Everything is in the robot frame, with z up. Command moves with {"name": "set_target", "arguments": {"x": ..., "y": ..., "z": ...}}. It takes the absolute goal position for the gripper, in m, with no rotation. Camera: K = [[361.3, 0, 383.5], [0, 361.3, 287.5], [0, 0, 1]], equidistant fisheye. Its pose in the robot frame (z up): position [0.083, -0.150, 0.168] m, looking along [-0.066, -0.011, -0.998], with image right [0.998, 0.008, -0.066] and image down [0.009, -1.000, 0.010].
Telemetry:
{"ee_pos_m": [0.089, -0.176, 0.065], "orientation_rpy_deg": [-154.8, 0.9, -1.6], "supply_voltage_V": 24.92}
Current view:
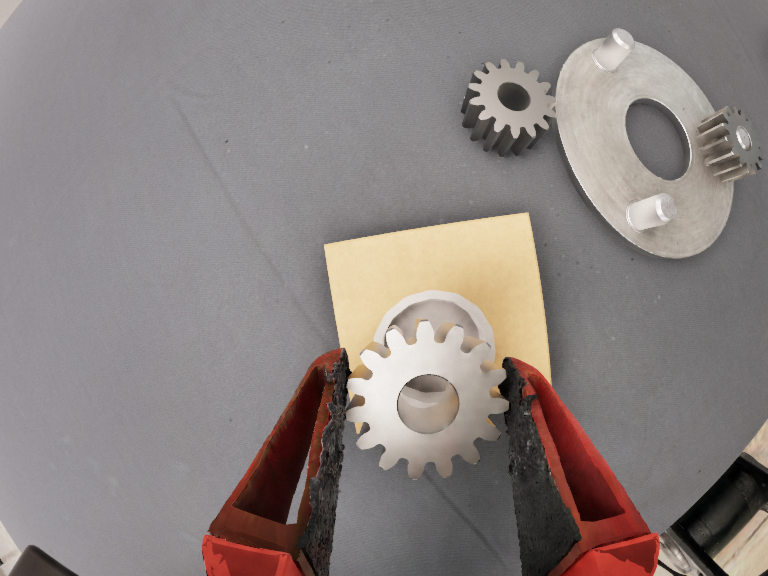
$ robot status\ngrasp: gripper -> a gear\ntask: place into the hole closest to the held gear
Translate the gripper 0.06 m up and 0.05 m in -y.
{"name": "set_target", "arguments": {"x": 0.089, "y": -0.226, "z": 0.125}}
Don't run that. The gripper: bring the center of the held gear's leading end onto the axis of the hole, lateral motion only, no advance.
{"name": "set_target", "arguments": {"x": 0.095, "y": -0.172, "z": 0.065}}
